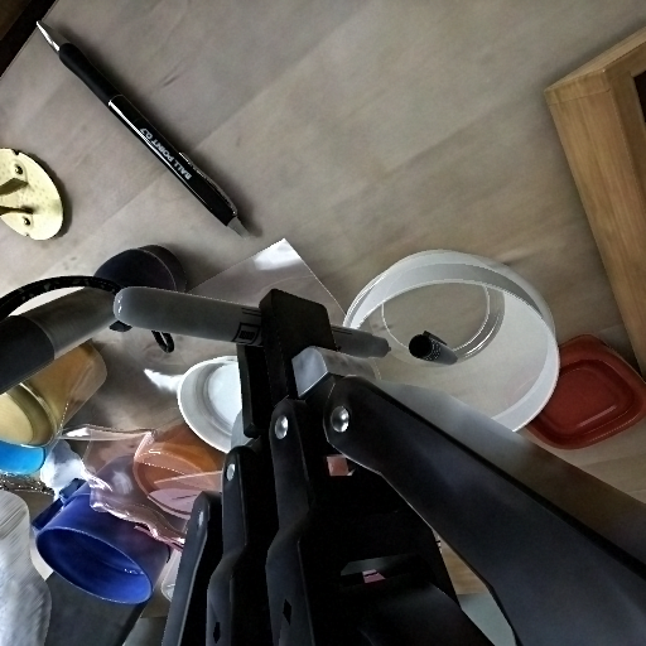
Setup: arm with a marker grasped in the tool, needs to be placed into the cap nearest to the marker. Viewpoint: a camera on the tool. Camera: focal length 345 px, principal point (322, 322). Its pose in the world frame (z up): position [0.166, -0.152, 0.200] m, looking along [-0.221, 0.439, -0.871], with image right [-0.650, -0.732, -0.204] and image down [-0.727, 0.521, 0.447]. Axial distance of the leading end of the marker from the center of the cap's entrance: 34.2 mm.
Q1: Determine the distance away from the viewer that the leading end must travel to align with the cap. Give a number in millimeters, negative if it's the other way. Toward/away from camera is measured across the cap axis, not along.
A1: 3.0

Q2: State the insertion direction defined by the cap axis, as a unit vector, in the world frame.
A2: [-0.71, 0.00, -0.70]

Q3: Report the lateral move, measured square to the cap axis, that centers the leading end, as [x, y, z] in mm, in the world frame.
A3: [4.4, -2.4, -4.4]

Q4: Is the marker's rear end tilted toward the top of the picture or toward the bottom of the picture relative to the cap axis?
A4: down

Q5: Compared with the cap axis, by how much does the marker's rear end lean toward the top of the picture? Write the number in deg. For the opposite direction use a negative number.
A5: -5

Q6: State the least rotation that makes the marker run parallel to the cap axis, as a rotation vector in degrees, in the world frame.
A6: [7, -3, -7]

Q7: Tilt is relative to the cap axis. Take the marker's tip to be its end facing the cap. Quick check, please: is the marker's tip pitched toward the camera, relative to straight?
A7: Yes

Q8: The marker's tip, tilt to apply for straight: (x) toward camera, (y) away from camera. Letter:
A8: y

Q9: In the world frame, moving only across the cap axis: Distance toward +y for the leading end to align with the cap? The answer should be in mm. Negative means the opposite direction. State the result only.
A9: -2.4
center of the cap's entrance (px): (419, 346)
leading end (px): (390, 349)
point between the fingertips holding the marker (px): (280, 319)
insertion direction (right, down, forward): [0.61, 0.20, 0.77]
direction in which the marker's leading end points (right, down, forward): [0.74, 0.15, 0.65]
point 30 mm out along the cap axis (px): (393, 335)
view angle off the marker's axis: 37°
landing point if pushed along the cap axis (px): (421, 359)
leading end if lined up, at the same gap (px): (389, 334)
